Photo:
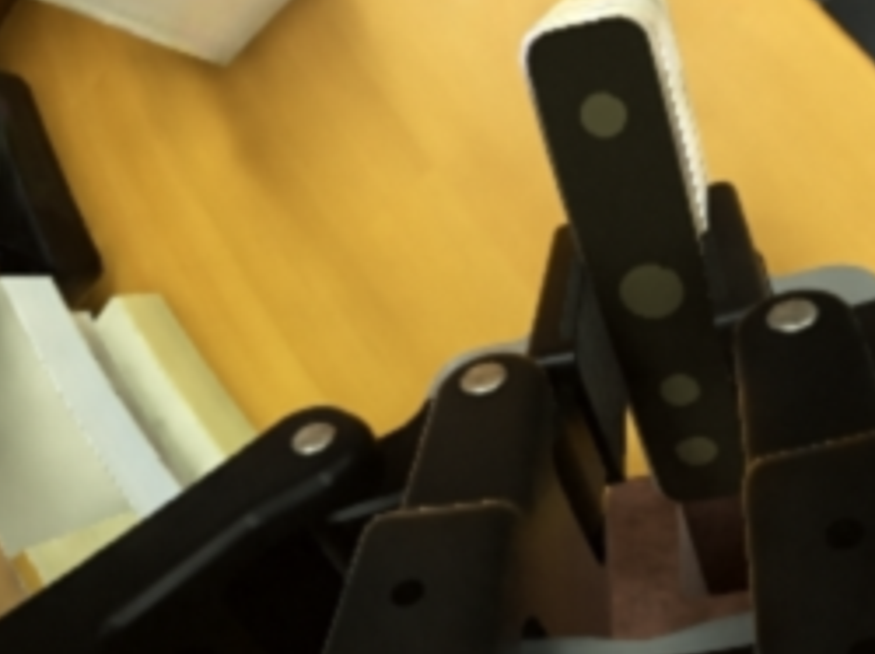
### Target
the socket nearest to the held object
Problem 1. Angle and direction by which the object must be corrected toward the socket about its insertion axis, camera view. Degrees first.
4° counterclockwise
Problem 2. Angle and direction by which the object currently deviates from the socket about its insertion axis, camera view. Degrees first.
4° clockwise
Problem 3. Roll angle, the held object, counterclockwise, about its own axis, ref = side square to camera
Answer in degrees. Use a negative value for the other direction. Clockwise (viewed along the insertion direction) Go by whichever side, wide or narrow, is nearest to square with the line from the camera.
-10
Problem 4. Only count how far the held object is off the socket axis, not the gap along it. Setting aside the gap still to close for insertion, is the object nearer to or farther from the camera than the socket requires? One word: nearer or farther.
farther
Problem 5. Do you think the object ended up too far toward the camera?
No
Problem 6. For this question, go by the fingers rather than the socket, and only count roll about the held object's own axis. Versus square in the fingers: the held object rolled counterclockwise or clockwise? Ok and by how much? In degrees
Clockwise, 5°
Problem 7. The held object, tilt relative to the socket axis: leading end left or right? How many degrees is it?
Right, 1°
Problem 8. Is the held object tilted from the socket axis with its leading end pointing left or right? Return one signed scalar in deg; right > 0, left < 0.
1
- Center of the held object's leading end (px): (712,452)
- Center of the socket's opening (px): (730,536)
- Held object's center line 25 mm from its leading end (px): (683,343)
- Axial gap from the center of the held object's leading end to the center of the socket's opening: 0.0144 m
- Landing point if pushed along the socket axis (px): (726,503)
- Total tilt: 1°
